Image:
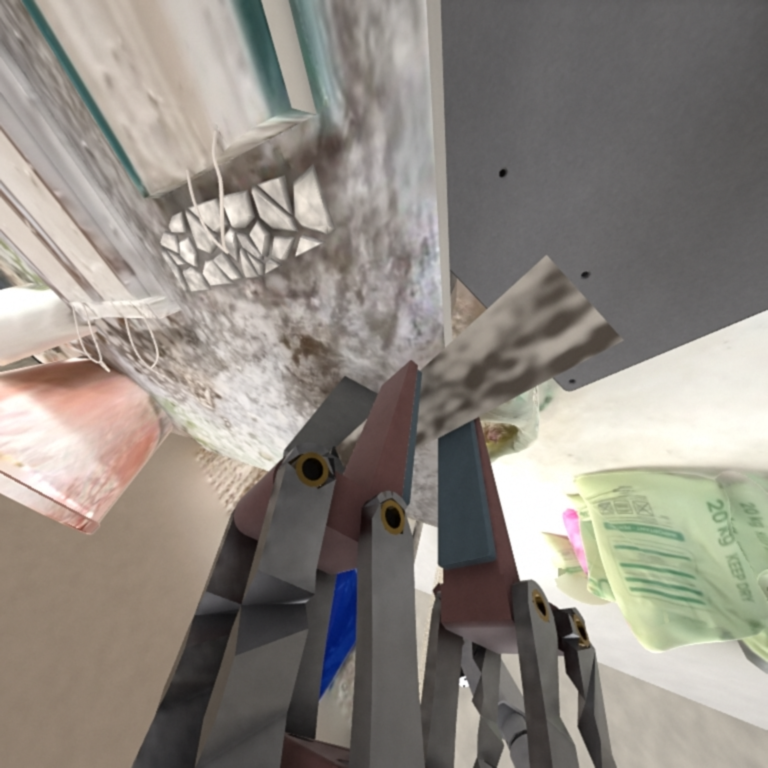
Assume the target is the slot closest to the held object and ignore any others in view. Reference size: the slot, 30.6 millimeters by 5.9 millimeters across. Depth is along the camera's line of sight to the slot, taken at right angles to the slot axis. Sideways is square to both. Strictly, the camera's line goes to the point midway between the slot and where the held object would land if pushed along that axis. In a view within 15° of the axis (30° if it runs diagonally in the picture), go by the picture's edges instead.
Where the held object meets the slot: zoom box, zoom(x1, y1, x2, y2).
zoom(270, 360, 470, 560)
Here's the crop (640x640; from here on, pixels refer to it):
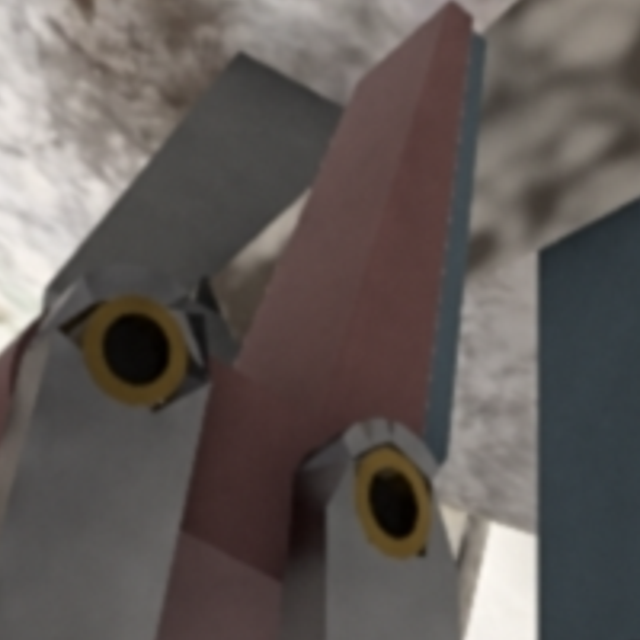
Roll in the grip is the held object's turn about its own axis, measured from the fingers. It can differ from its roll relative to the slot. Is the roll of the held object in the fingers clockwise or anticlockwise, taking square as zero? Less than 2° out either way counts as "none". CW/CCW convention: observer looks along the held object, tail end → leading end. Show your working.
Across its leading end, its midline runs from (224, 324) to (247, 353)
Square in the fingers, that would run from (221, 329) to (250, 348)
So it's rolled about 22° clockwise
Final answer: clockwise
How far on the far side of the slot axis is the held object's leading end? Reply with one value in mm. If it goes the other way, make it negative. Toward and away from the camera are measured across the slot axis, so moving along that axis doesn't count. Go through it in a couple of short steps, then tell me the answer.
Leading end at (236, 339), slot at (262, 323)
Gap along the axis ≈ 2.4 mm
Pushed straight in, it lands at (233, 344)
Its miss has a component of 32.4 px nearer to the camera
Scale that way ≈ 4.78 px/mm
Offset = 32.4 / 4.78 = 6.8 mm
Final answer: -6.8
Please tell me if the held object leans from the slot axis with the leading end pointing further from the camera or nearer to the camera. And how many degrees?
nearer, 10°
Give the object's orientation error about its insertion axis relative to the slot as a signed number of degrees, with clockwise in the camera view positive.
14°
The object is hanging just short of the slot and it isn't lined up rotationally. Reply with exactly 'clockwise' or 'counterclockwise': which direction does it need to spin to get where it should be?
counterclockwise
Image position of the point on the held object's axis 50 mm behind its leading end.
(406, 219)
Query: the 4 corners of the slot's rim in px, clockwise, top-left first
(203, 274), (334, 347), (322, 373), (188, 297)
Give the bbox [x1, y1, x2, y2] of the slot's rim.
[188, 274, 334, 373]
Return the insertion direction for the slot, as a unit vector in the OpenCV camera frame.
[-0.32, 0.64, 0.69]
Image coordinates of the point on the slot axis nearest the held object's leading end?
(265, 317)
